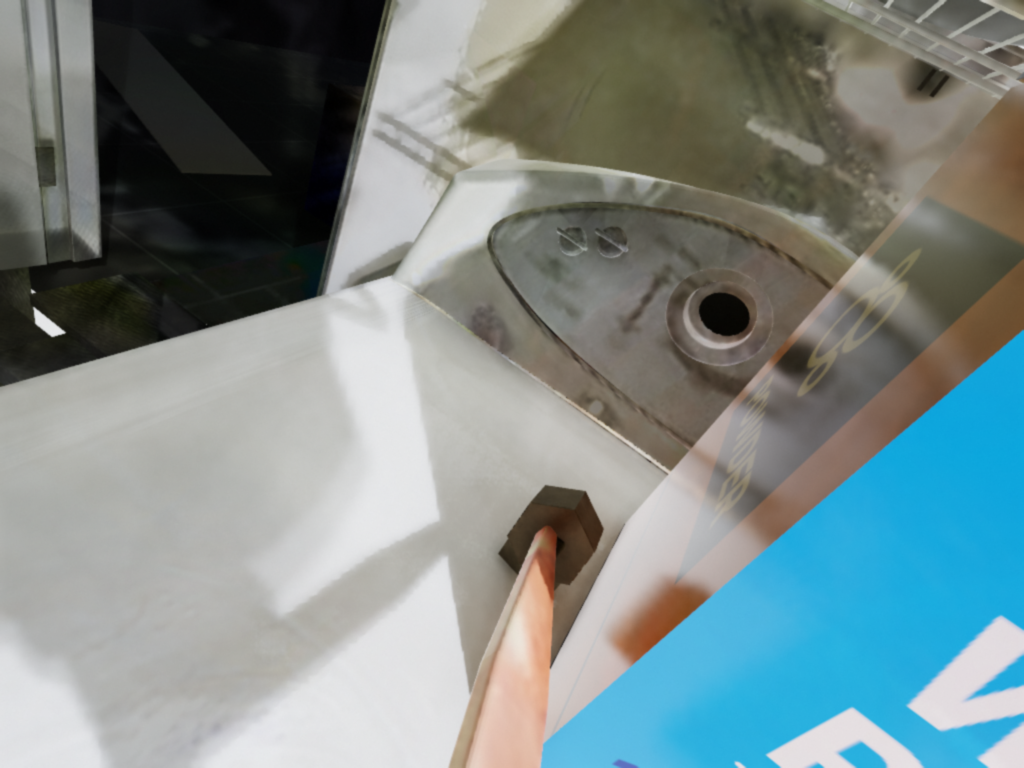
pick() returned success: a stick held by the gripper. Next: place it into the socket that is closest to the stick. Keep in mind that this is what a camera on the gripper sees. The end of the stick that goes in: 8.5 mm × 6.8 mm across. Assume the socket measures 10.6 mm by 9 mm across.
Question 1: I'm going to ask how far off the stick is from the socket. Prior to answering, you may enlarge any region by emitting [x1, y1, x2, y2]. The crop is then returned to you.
[510, 480, 610, 580]
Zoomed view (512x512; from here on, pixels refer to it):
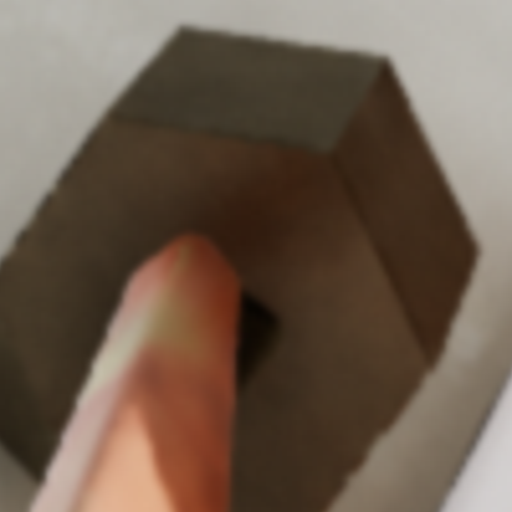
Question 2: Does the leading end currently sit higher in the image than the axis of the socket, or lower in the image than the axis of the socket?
Higher
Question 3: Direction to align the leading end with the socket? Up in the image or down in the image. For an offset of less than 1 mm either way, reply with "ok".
Down
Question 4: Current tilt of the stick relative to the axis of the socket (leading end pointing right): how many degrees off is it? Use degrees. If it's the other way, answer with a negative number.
-8
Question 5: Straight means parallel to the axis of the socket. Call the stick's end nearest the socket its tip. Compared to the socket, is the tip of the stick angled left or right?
Left.
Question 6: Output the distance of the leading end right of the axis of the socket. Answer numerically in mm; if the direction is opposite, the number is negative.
-0.6
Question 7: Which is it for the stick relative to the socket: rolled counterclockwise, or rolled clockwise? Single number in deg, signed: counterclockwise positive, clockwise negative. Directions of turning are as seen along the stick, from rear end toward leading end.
-15
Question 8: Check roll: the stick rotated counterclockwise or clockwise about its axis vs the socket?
Clockwise
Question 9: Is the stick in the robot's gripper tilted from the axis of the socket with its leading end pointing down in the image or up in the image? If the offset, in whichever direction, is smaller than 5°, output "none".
none
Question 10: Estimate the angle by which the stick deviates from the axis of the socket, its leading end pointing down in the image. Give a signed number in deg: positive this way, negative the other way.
-3
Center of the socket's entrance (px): [202, 327]
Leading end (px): [188, 273]
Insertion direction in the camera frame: [0.30, -0.09, 0.95]
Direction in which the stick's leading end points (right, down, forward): [0.16, -0.14, 0.98]
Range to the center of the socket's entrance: 21.5 cm
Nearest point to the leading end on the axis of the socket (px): [195, 339]
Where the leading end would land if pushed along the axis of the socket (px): [195, 262]
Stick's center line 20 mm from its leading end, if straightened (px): [118, 379]
